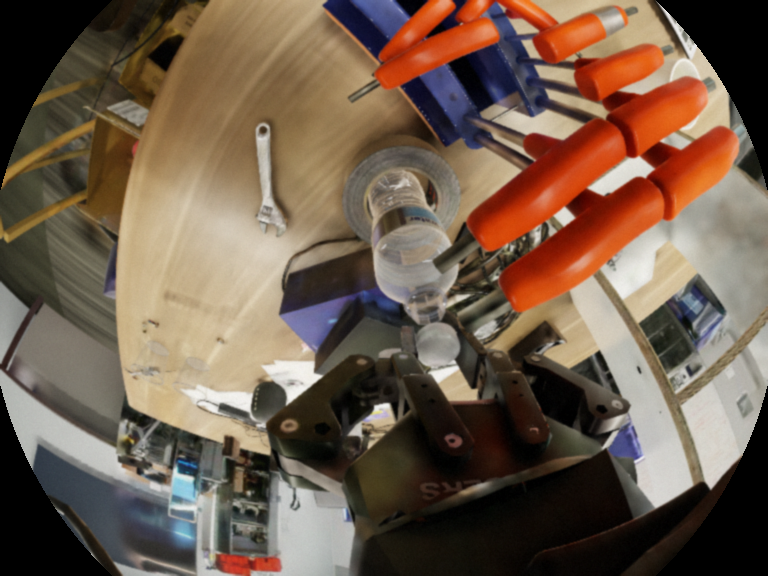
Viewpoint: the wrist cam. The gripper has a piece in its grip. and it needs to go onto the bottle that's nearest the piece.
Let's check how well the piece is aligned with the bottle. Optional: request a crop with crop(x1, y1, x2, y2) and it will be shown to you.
crop(380, 280, 480, 380)
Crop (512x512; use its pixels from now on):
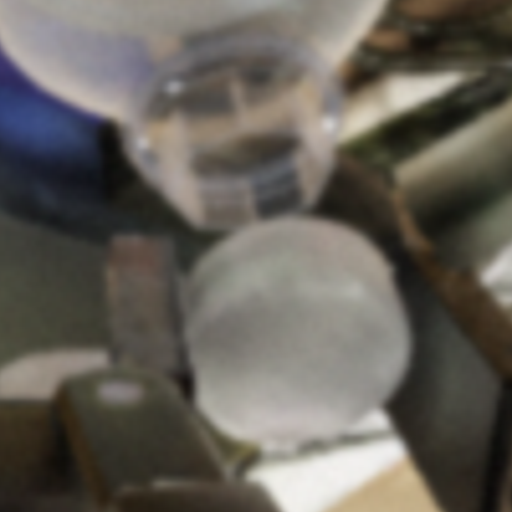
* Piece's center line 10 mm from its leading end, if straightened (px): [300, 379]
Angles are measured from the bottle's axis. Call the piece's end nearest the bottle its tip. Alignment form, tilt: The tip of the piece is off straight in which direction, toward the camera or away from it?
The tip is off straight by 16° away from the camera.
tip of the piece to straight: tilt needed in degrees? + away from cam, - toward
-16°
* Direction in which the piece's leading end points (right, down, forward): [0.00, -0.49, 0.87]
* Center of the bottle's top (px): [250, 180]
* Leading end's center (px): [284, 307]
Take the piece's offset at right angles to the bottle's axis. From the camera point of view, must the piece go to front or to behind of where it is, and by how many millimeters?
To front, 2.8 mm
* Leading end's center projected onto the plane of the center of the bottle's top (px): [258, 192]
